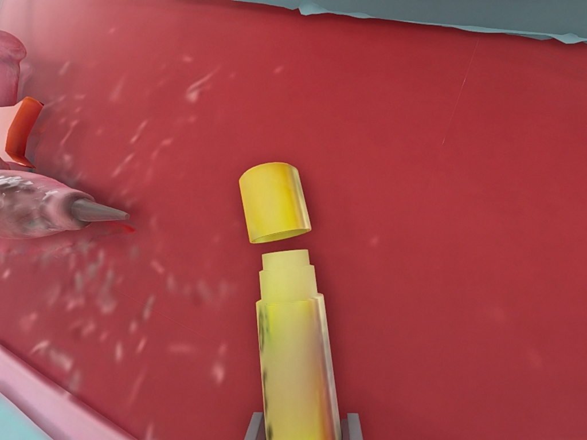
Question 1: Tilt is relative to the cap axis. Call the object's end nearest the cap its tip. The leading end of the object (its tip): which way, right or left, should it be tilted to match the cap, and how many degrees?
Left, 6°
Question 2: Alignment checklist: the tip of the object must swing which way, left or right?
left
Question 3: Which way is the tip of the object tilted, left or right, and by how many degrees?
Right, 6 degrees
